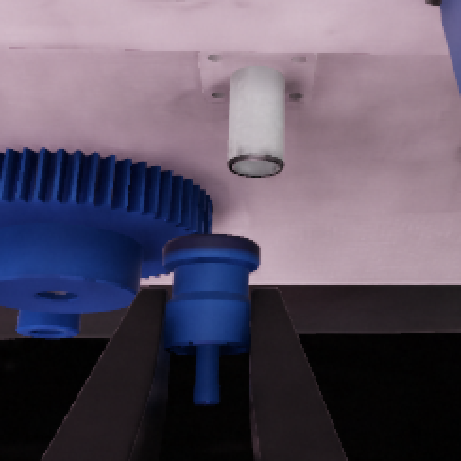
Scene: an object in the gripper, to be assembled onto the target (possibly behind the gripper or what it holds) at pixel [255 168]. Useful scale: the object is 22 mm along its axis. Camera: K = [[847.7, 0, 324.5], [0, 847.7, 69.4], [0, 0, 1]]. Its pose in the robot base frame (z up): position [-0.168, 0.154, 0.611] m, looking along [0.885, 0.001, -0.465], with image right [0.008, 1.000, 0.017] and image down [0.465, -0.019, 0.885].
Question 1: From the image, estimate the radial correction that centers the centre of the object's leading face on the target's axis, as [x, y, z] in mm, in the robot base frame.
[-7.7, 6.9, 0.0]

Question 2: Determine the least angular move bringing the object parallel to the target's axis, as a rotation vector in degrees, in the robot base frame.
[0, -2, 0]

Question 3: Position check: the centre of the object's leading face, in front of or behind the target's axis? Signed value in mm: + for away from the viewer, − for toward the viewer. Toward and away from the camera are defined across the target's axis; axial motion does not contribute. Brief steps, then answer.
Leading end at (212, 245), target at (255, 168)
Gap along the axis ≈ 9.2 mm
Pushed straight on, it lands at (214, 187)
Its miss has a component of 19.8 px away from the viewer
Scale that way ≈ 2.34 px/mm
Offset = 19.8 / 2.34 = 8.5 mm
Final answer: 8.5

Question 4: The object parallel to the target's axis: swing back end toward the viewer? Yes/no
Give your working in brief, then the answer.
Leading end at (212, 245)
20 mm back along its center line: (206, 387)
If it were straight, that would be at (205, 386)
The difference has a component of 0.8 px away from the viewer
At about 0.98 px/mm, that's 0.8 / 0.98 = 0.8 mm
Its back end leans asin(0.8 / 20) = 2° that way, so its leading end points toward the viewer
Final answer: Yes

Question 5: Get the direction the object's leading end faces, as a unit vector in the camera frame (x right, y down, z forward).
[-0.02, -0.90, 0.43]

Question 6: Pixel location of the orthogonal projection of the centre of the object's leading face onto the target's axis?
(254, 229)
